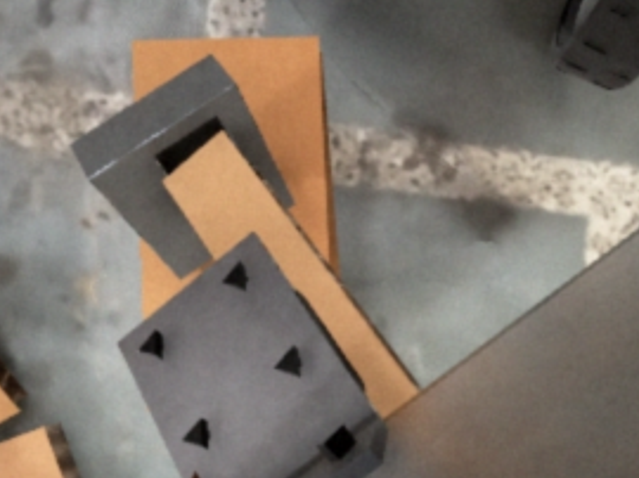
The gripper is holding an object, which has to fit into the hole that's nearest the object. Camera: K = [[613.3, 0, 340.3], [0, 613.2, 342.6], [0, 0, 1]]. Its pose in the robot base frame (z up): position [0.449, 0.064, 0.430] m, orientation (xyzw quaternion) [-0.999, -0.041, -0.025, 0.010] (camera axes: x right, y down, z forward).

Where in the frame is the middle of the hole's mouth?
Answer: (204, 162)
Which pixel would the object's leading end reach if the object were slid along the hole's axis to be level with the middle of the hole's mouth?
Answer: (204, 163)
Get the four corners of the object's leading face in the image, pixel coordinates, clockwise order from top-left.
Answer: (162, 181), (222, 129), (255, 166), (201, 211)
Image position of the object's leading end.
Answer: (211, 173)
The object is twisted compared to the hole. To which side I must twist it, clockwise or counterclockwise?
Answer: Clockwise
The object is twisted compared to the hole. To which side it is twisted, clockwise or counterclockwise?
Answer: Counterclockwise
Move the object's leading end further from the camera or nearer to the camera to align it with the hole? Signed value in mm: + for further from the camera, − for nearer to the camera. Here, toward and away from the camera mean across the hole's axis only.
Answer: -0.3
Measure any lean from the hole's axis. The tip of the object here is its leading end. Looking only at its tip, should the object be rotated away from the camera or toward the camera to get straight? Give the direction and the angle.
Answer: Away from the camera, 12°
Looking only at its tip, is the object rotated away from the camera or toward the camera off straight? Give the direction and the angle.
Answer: Toward the camera, 12°
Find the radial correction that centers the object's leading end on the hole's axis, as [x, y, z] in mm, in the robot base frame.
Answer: [0.0, 0.2, 0.3]
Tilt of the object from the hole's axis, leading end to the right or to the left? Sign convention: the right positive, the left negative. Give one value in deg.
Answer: -1
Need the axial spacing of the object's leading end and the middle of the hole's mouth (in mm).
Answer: 5.8 mm
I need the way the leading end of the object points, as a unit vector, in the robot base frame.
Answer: [-0.60, 0.73, -0.32]
